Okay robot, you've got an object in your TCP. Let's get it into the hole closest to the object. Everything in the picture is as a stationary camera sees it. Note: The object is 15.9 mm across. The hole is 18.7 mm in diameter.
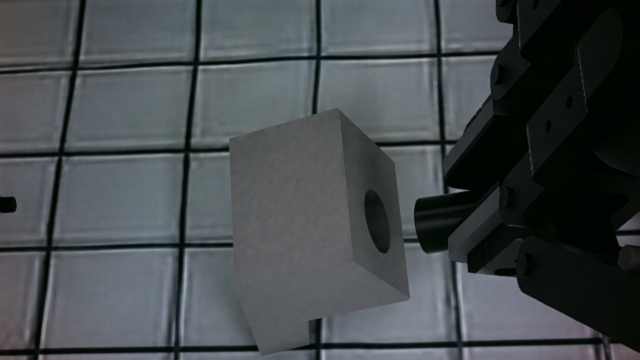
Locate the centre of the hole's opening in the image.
(377, 221)
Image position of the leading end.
(423, 226)
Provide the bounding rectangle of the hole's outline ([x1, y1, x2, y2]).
[364, 188, 390, 253]
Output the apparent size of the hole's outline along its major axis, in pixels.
66 px
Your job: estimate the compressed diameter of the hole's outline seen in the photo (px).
22 px
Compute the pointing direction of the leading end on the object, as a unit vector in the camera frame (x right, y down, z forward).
[-0.91, 0.17, 0.38]
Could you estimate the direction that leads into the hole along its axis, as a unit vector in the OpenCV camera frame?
[-0.90, 0.23, 0.37]
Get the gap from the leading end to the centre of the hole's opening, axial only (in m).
0.0126 m
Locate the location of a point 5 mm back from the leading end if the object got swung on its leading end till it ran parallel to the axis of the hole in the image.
(440, 222)
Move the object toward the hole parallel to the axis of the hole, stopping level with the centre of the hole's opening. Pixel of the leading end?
(381, 235)
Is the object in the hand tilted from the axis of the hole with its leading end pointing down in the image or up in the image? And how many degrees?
up, 4°
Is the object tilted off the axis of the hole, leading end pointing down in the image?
no
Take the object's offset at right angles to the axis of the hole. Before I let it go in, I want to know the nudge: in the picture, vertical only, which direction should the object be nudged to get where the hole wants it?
Up
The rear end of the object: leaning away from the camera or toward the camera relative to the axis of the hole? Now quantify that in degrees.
toward, 1°
